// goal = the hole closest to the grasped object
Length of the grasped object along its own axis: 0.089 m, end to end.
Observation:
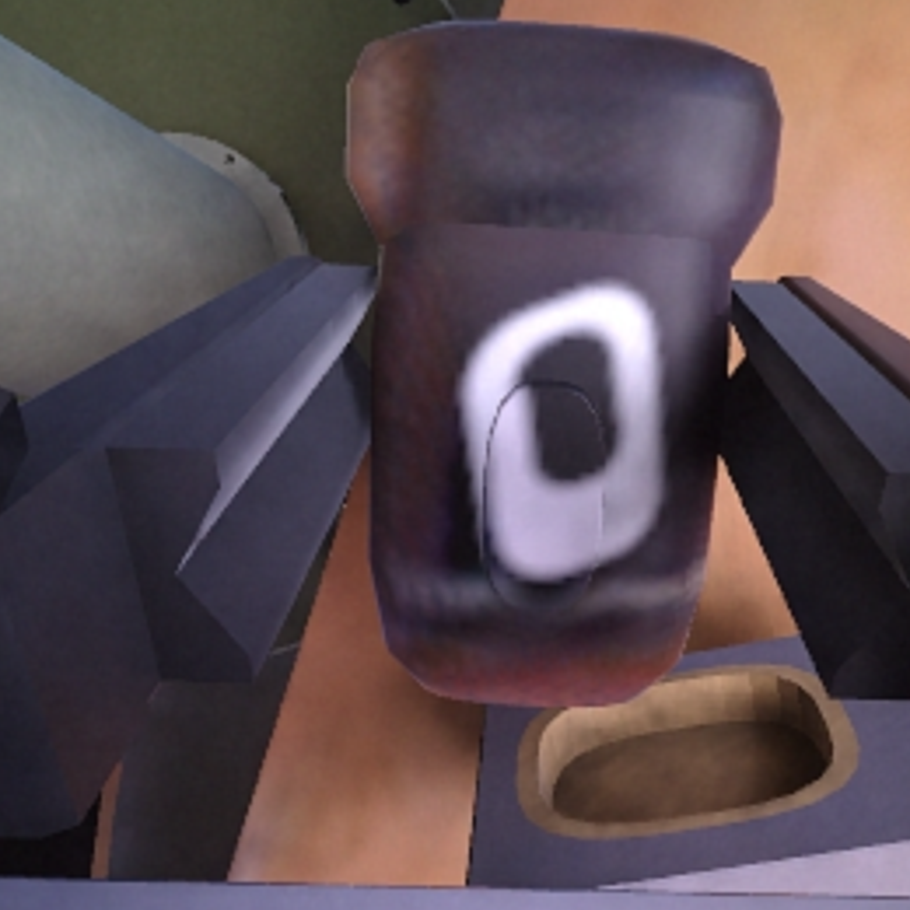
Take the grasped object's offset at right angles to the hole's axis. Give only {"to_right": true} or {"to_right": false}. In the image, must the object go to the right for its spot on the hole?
{"to_right": true}
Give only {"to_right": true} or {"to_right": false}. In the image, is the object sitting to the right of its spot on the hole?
{"to_right": false}
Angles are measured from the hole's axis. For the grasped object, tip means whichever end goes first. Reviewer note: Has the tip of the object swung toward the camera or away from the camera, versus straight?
The tip has swung 9° toward the camera.
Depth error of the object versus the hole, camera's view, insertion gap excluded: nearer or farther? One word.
farther
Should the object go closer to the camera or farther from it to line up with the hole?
Closer
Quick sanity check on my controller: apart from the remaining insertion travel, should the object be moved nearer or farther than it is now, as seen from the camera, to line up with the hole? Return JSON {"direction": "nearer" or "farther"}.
{"direction": "nearer"}
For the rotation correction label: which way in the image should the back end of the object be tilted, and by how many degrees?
Left, 16°
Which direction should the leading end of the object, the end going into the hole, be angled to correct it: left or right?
right
